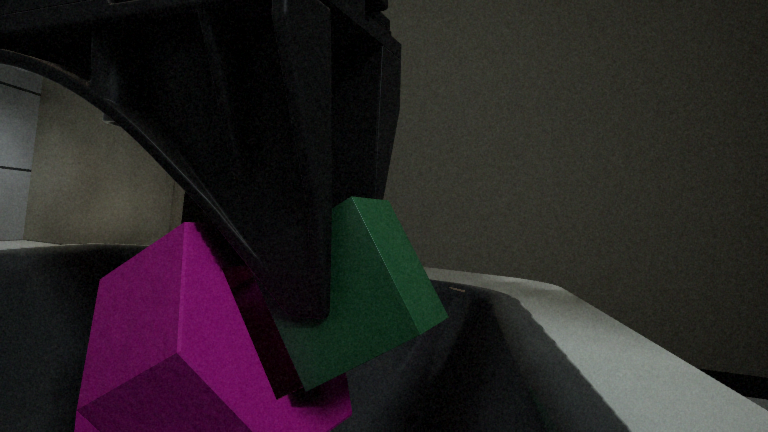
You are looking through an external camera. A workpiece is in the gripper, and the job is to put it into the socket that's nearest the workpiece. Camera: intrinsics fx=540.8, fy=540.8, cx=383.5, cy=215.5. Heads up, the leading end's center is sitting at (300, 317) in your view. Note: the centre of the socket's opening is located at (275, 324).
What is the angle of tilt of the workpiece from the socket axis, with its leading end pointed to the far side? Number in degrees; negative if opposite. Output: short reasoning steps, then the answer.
Leading end at (300, 317)
30 mm back along its center line: (384, 270)
If it were straight, that would be at (385, 271)
The difference has a component of 0.3 px to the near side
At about 1.32 px/mm, that's 0.3 / 1.32 = 0.2 mm
Its back end leans asin(0.2 / 30) = 0° that way
Final answer: 0
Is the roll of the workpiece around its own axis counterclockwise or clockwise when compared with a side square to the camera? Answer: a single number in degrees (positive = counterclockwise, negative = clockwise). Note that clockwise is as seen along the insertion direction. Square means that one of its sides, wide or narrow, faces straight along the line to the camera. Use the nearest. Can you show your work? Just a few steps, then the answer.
Across its leading end, its midline runs from (273, 258) to (328, 378)
Square to the camera, that would run from (269, 259) to (331, 376)
So it's rolled about 6° clockwise
Final answer: -6
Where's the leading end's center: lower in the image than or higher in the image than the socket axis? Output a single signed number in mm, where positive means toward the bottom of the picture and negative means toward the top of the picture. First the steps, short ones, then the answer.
Leading end at (300, 317), socket at (275, 324)
Gap along the axis ≈ 8.0 mm
Pushed straight in, it lands at (279, 328)
Its miss has a component of 5.6 px toward the bottom of the picture
Scale that way ≈ 3.41 px/mm
Offset = 5.6 / 3.41 = 1.6 mm
Final answer: 1.6
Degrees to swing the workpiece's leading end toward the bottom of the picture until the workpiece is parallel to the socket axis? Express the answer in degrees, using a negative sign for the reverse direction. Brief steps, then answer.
Leading end at (300, 317)
30 mm back along its center line: (384, 270)
If it were straight, that would be at (385, 271)
The difference has a component of 0.8 px toward the top of the picture
At about 3.68 px/mm, that's 0.8 / 3.68 = 0.2 mm
Its back end leans asin(0.2 / 30) = 0° that way
Final answer: 0
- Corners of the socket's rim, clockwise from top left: (221, 267), (275, 262), (324, 375), (276, 400)
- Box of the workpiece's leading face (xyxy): [246, 256, 348, 392]
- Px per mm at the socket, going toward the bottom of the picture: 3.4
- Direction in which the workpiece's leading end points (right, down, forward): [-0.81, 0.49, 0.32]
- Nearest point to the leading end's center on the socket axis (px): (296, 312)
